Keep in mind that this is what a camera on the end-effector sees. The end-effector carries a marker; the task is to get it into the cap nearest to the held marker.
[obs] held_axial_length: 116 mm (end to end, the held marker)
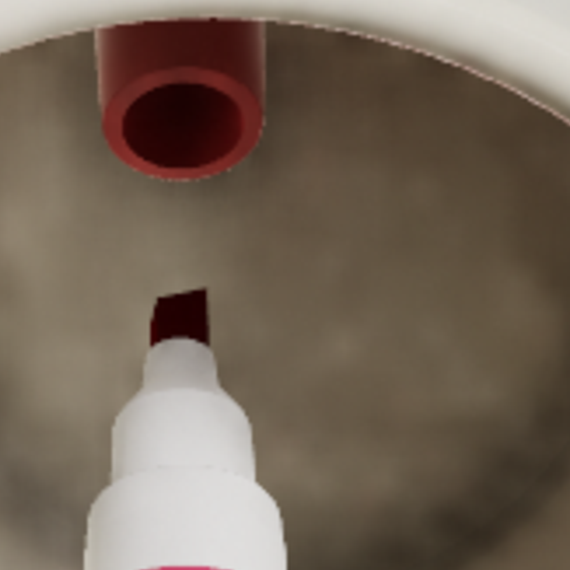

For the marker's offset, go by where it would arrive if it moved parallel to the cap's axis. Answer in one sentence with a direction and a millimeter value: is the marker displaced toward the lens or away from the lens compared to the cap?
It is displaced 1.8 mm toward the lens.
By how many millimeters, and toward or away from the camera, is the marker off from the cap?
1.8 mm toward the camera.
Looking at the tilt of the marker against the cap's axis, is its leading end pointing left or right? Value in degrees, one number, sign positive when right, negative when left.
0
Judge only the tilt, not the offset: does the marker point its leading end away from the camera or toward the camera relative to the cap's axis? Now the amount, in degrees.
Away, 2 degrees
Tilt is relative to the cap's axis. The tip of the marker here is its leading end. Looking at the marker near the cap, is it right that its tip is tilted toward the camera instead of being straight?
No
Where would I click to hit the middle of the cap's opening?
[182, 126]
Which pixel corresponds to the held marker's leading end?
[184, 298]
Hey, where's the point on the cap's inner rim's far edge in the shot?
[184, 169]
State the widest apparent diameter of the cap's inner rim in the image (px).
122 px
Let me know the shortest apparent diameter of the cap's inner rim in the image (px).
86 px
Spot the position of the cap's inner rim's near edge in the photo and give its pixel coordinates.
[181, 82]
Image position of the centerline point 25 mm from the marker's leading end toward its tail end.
[191, 525]
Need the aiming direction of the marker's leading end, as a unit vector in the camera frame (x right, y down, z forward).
[0.06, -0.72, 0.70]
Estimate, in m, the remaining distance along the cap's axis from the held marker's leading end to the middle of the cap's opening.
0.0243 m
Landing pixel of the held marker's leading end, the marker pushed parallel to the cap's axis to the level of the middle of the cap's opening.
[177, 114]
